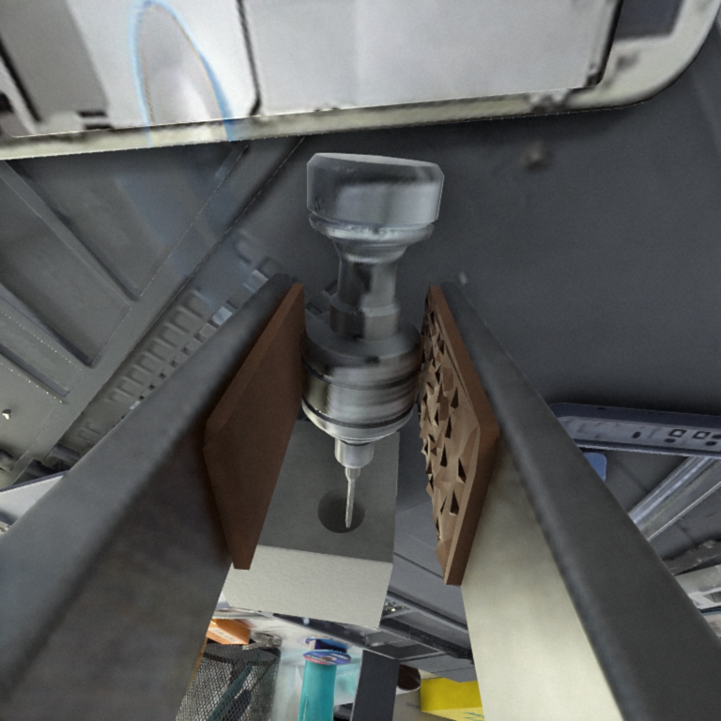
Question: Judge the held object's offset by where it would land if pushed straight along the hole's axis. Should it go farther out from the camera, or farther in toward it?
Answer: Farther out from the camera, 6.8 mm.
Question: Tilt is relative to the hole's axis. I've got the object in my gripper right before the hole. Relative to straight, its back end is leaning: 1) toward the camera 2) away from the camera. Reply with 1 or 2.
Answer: 2
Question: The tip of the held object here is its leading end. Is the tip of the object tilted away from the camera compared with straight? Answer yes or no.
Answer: no
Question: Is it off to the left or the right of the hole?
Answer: right
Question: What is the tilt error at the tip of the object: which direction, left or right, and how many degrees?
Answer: Left, 2°
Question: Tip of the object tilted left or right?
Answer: Left
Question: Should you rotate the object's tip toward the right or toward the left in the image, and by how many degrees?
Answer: Toward the right, 2°
